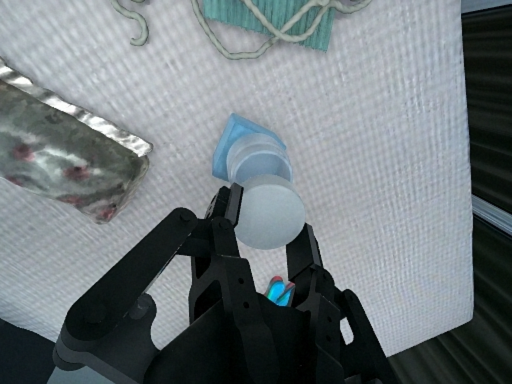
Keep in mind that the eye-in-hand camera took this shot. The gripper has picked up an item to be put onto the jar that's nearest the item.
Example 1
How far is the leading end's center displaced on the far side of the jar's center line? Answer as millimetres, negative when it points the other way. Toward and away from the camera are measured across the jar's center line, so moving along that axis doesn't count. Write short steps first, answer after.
Leading end at x=265, y=206, jar at x=263, y=180
Gap along the axis ≈ 9.8 mm
Pushed straight on, it lands at x=263, y=199
Its miss has a component of 17.8 px away from the camera
Scale that way ≈ 1.18 px/mm
Offset = 17.8 / 1.18 = 15.1 mm
=> 15.1

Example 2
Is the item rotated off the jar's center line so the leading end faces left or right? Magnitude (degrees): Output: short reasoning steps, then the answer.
Leading end at x=265, y=206
10 mm back along its center line: x=266, y=213
If it were straight, that would be at x=267, y=213
The difference has a component of 0.9 px left
At about 1.46 px/mm, that's 0.9 / 1.46 = 0.6 mm
Its rear end leans asin(0.6 / 10) = 3° that way, so its leading end points right
=> 3 degrees right

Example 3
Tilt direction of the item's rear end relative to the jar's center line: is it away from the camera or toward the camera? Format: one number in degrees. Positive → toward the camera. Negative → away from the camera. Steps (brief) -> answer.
If it were straight, the item would be seen about 33° from end-on
It's seen about 30° from end-on
Its rear end leans 33 - 30 = 3° toward the camera, so its leading end points away from the camera
=> 3

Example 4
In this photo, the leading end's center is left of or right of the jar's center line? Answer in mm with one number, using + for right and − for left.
-5.1
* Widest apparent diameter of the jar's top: 62 px
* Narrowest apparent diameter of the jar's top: 55 px
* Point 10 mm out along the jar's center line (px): x=265, y=186
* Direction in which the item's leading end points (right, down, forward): [-0.07, -0.43, 0.90]
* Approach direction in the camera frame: [-0.14, -0.46, 0.88]
